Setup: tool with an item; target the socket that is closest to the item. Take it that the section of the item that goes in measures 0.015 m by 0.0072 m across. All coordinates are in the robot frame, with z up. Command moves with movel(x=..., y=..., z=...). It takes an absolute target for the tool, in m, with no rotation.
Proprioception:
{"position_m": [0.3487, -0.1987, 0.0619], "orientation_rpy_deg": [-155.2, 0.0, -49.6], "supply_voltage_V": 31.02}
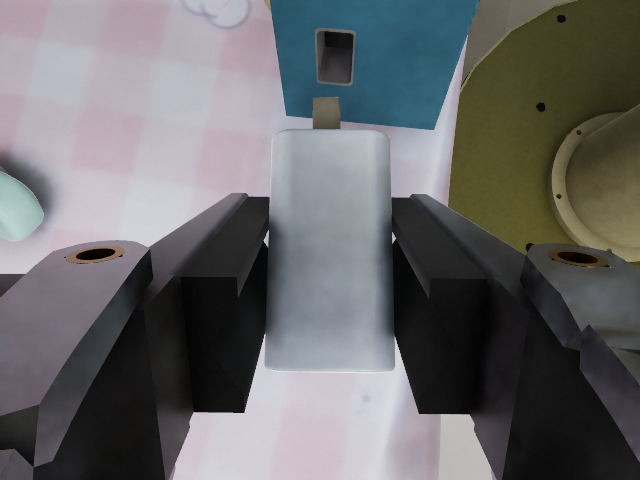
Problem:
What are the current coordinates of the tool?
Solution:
[0.3487, -0.1987, 0.0619]

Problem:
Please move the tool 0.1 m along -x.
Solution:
movel(x=0.2487, y=-0.1987, z=0.0619)
